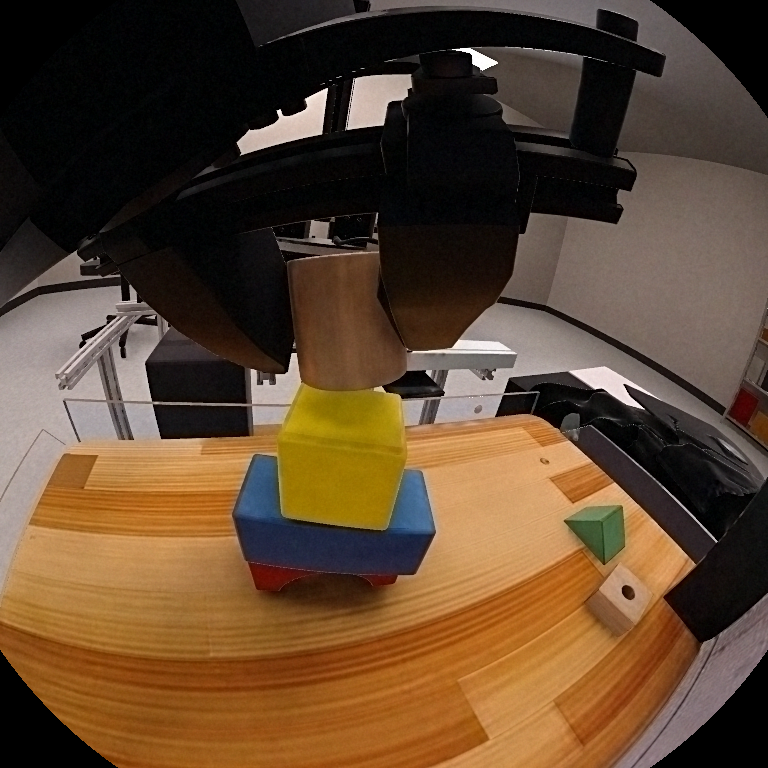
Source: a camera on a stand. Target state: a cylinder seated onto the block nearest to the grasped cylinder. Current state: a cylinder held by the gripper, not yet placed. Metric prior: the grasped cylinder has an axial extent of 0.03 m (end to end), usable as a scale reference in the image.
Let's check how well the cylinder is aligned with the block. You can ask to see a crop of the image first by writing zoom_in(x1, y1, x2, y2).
zoom_in(170, 230, 500, 560)
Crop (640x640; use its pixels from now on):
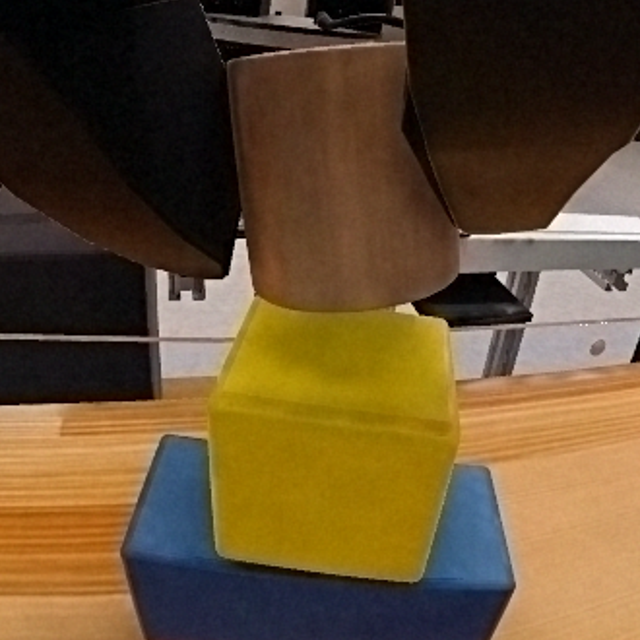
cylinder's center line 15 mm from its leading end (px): [346, 164]
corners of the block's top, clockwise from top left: [255, 287], [450, 314], [464, 434], [203, 398]
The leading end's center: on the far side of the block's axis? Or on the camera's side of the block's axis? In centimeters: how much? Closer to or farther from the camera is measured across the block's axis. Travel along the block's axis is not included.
0.70 cm to the far side
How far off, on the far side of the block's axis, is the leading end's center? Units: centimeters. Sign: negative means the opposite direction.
0.70
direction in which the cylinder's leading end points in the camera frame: [0.05, 0.93, 0.37]
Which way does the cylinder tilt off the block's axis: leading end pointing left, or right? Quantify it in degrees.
12.0 degrees right
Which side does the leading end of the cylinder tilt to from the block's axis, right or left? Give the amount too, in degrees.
12.0 degrees right
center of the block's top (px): [344, 351]
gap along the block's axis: 0.81 cm
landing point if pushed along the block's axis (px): [349, 325]
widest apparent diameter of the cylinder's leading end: 208 px
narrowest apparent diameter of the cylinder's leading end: 68 px
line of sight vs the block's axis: 57.4 degrees
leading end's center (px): [356, 274]
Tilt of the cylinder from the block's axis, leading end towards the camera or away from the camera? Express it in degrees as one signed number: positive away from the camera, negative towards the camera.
-6.2
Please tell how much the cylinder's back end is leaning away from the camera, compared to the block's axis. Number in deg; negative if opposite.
6.2
